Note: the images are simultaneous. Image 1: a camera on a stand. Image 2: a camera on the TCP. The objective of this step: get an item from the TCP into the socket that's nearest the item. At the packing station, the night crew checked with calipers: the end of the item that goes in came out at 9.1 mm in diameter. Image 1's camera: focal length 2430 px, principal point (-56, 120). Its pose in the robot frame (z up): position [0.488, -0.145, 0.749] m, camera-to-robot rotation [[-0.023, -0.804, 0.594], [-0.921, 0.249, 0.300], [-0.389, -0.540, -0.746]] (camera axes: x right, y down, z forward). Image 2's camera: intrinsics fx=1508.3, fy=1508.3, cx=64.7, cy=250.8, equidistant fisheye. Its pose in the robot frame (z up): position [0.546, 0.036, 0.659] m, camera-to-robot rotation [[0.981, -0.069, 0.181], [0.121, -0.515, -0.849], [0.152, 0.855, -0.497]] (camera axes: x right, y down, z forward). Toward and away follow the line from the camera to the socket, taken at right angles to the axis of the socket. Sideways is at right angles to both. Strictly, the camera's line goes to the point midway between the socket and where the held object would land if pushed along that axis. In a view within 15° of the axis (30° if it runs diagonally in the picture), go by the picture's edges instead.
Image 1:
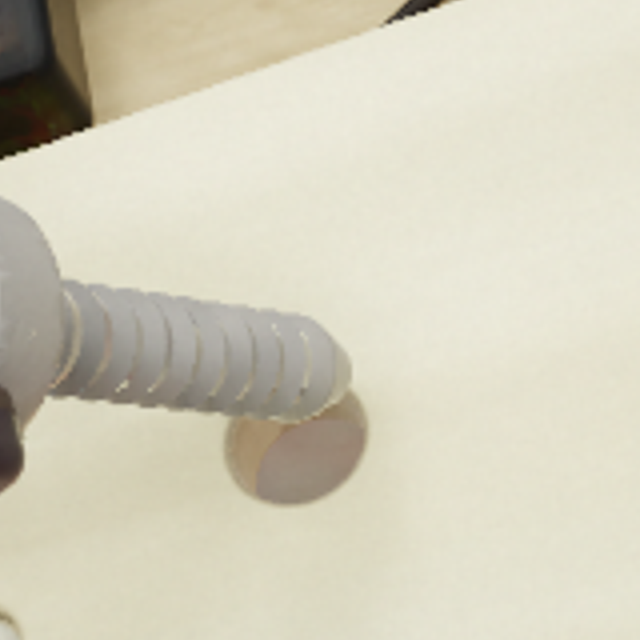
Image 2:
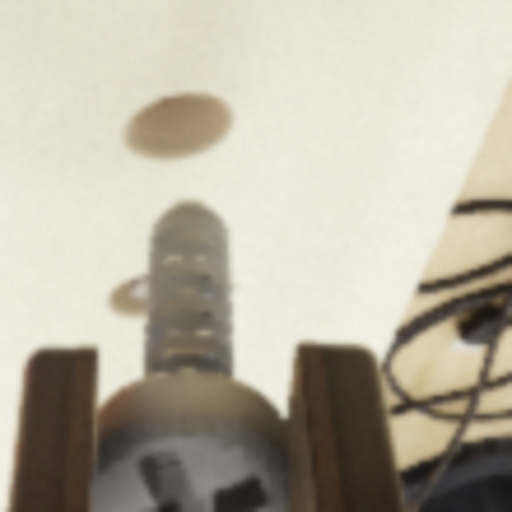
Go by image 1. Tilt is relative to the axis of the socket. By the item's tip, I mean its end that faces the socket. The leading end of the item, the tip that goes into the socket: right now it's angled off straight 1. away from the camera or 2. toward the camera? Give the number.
1
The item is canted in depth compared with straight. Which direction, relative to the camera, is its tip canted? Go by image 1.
Away from the camera
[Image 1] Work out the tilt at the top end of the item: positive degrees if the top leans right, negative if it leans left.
-30°
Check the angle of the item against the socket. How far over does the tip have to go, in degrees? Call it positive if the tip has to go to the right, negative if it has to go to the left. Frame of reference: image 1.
-30°
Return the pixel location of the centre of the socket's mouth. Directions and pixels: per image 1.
(294, 438)
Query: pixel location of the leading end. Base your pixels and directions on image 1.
(325, 372)
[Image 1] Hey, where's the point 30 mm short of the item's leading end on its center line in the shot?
(81, 340)
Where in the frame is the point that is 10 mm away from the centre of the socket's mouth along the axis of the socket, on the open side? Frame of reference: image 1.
(261, 385)
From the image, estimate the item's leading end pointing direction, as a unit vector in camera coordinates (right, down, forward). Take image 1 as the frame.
[0.73, 0.15, 0.67]
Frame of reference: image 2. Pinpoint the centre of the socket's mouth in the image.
(179, 128)
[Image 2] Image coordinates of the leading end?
(189, 219)
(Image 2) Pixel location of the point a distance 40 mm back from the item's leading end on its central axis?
(187, 441)
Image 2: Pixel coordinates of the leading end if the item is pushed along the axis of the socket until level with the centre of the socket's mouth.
(175, 155)
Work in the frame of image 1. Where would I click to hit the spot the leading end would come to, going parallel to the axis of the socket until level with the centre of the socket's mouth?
(353, 420)
